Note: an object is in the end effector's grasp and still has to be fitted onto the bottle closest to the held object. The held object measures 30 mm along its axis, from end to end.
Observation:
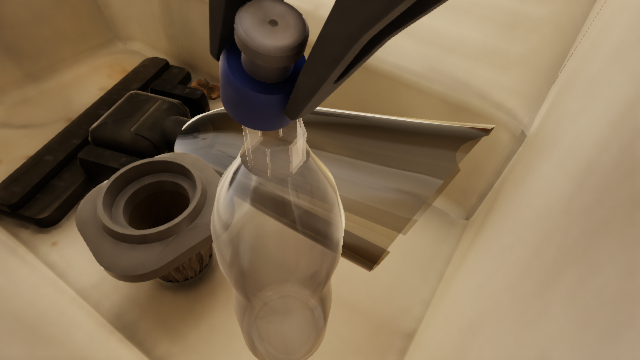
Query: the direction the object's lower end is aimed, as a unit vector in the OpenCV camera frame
[-0.23, 0.37, 0.90]
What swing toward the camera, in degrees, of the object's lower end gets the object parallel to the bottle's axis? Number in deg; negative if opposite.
19
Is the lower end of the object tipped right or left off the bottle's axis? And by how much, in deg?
8° left
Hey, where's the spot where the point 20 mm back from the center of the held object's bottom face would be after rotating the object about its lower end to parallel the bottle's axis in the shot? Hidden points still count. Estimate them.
[258, 35]
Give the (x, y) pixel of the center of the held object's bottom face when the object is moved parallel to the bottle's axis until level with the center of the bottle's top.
[264, 114]
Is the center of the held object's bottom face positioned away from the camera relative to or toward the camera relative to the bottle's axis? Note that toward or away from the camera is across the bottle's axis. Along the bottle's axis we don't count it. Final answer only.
Away
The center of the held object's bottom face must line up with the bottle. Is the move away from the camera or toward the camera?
Toward
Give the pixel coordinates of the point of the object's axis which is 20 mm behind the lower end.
[269, 51]
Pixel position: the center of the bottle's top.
[274, 128]
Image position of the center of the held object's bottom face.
[262, 95]
